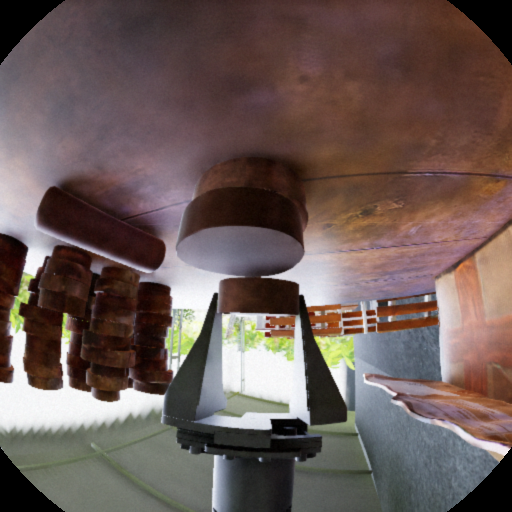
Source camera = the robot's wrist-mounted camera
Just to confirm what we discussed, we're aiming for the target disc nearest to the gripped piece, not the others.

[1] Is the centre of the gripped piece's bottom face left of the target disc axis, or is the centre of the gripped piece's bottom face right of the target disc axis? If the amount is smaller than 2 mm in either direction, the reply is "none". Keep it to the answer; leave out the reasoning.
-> Right
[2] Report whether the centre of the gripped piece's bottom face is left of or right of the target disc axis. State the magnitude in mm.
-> Right, 9.3 mm
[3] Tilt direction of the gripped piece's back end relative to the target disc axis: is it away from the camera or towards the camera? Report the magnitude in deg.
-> Away, 5°
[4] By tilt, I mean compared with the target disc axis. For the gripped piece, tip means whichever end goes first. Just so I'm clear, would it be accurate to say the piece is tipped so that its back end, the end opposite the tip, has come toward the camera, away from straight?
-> No
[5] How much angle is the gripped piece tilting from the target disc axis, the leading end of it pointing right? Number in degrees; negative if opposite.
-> 1
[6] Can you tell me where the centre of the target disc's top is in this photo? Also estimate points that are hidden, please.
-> (242, 258)
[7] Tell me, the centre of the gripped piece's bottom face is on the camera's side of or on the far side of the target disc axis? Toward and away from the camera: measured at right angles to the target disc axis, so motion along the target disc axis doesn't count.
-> Far side
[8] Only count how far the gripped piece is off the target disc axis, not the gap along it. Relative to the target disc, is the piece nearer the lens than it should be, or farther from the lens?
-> Farther
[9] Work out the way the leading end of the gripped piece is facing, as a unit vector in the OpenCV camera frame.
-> [0.03, -0.96, 0.29]
